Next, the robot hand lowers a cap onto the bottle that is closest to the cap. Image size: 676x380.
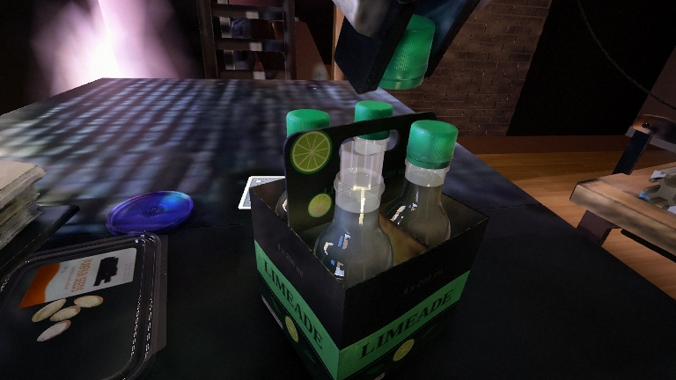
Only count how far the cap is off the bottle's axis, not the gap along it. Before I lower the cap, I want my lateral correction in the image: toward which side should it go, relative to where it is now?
The left.
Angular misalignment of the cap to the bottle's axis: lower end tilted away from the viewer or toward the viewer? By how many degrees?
Away, 13 degrees
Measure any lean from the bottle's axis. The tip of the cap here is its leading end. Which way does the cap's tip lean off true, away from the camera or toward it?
Away
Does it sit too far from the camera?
No.
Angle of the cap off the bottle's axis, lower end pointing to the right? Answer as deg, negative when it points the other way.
-2
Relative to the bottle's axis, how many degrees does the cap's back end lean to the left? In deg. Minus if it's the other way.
-2
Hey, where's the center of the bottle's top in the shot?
[362, 148]
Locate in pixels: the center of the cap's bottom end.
[391, 76]
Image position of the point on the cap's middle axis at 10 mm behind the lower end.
[395, 50]
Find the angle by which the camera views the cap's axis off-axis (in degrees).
68 degrees
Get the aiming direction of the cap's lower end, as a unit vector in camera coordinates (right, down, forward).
[-0.04, 0.73, 0.68]
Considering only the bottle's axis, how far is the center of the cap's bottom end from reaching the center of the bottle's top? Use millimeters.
33.4 mm
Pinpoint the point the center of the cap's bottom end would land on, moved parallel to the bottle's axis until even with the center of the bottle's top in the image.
[382, 152]
